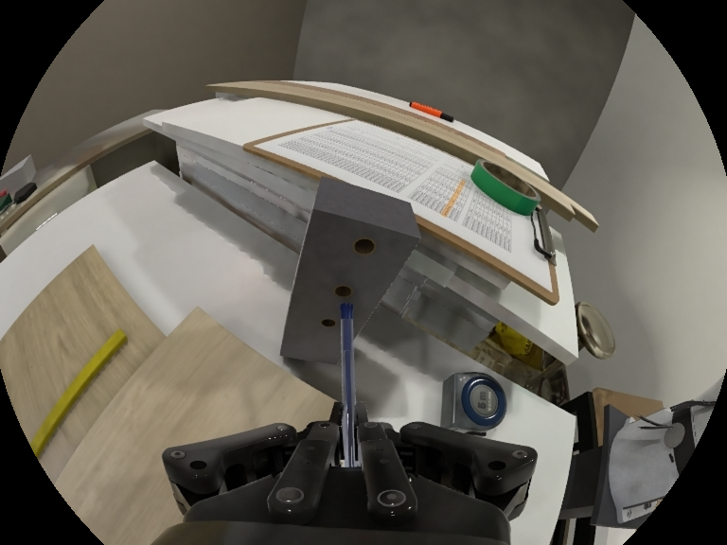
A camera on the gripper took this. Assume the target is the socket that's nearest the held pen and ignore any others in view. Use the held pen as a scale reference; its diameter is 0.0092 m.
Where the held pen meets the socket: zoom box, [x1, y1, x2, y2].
[290, 270, 390, 370]
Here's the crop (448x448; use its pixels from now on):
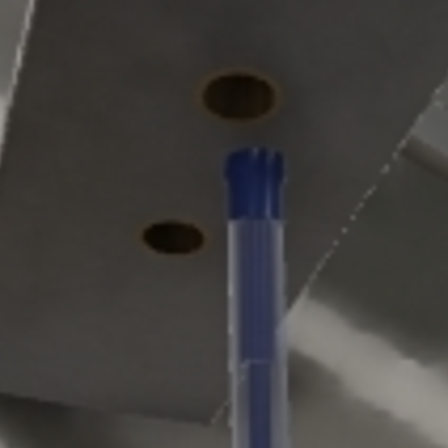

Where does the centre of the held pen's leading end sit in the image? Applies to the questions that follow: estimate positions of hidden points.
[254, 159]

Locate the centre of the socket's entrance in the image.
[239, 97]

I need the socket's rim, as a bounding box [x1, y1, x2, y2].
[201, 73, 276, 120]

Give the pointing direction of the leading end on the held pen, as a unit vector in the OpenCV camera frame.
[-0.04, -0.88, 0.47]

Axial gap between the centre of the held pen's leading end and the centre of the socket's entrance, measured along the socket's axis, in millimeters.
5.7 mm

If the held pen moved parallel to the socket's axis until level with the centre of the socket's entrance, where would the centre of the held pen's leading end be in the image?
[255, 128]

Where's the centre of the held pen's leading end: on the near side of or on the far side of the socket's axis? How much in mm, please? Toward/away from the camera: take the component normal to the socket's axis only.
7.1 mm to the far side

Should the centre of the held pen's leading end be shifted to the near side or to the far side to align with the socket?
near side

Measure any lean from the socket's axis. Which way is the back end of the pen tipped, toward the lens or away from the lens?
Away from the lens

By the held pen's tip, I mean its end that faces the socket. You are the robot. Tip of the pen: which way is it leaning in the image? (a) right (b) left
b

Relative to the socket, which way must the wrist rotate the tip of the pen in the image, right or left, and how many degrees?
Right, 2 degrees
